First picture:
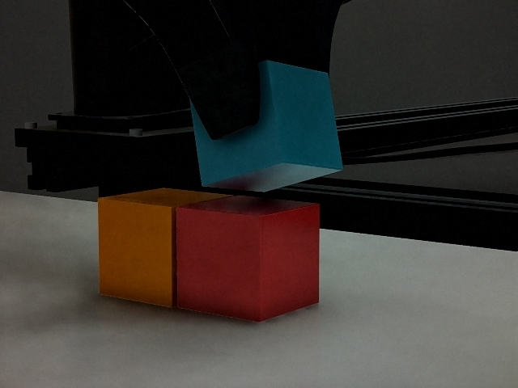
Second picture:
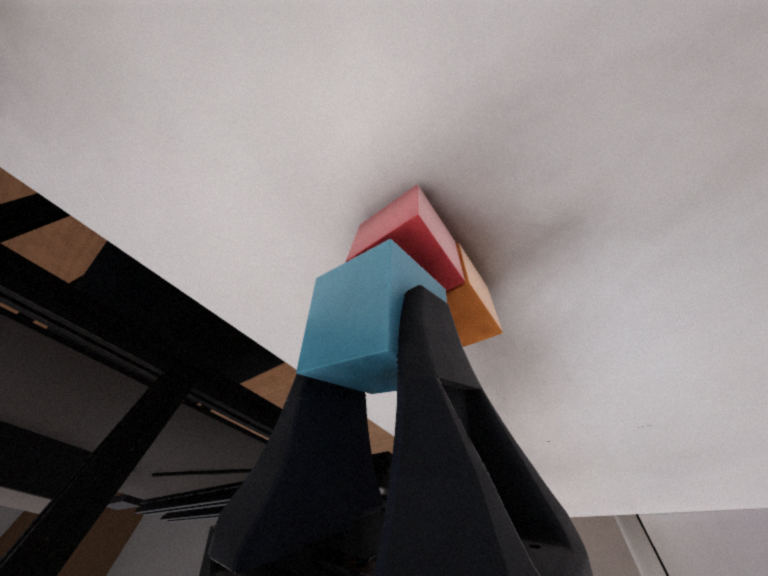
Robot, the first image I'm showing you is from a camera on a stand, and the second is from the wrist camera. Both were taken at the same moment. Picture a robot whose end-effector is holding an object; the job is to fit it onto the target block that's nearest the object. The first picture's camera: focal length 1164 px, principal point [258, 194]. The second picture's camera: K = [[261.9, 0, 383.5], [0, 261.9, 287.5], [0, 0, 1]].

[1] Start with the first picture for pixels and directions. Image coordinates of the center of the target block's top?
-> [248, 204]
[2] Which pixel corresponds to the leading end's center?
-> [273, 178]
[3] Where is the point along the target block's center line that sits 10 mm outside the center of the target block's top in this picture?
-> [248, 179]
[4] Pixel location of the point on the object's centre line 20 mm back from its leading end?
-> [265, 128]
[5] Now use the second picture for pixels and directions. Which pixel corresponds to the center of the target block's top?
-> [405, 272]
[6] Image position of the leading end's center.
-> [382, 283]
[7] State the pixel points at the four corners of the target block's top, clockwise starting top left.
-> [343, 262], [418, 213], [466, 282], [395, 316]
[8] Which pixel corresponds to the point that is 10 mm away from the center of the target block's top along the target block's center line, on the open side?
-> [404, 285]
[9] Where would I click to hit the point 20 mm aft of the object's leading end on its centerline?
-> [380, 326]
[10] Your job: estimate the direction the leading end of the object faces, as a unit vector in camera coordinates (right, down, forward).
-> [0.04, -0.85, 0.53]
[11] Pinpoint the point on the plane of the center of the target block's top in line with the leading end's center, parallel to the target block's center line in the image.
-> [384, 269]
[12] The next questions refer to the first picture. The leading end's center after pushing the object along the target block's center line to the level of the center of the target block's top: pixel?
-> [273, 204]
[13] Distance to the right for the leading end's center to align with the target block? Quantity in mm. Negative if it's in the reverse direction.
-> -9.5
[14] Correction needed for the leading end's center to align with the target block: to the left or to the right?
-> Left
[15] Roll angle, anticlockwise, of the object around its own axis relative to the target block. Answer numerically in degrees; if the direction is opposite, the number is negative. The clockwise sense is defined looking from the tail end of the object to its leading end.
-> 0
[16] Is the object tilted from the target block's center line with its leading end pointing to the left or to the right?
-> Right
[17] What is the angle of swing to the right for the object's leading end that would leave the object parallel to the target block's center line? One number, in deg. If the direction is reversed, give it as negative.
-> -8
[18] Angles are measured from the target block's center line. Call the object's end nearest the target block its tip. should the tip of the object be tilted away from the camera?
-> yes
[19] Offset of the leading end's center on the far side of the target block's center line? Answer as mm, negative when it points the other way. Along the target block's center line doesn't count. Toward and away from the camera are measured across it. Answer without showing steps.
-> 1.8
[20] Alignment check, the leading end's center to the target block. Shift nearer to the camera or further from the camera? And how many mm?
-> 1.8 mm nearer
